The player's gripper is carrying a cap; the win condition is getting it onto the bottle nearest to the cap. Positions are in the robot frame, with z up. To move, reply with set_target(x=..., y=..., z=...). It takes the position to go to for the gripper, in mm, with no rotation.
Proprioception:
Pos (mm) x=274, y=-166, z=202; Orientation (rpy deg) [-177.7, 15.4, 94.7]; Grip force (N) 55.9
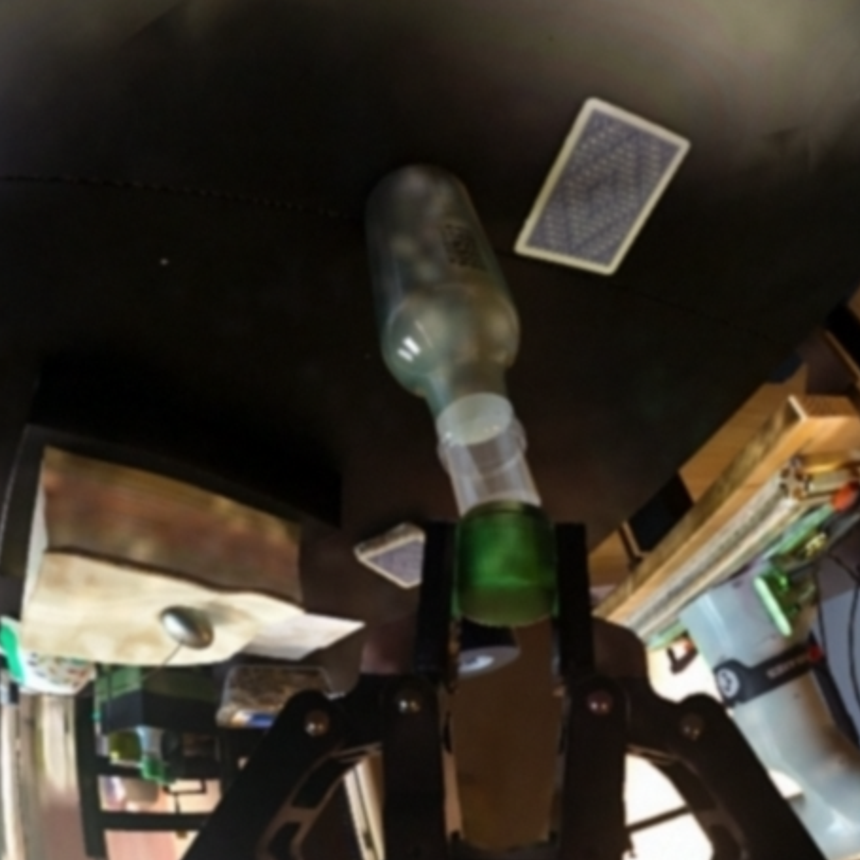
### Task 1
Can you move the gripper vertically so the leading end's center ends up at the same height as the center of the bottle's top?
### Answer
set_target(x=274, y=-166, z=198)
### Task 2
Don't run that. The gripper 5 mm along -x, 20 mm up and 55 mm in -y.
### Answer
set_target(x=269, y=-221, z=222)
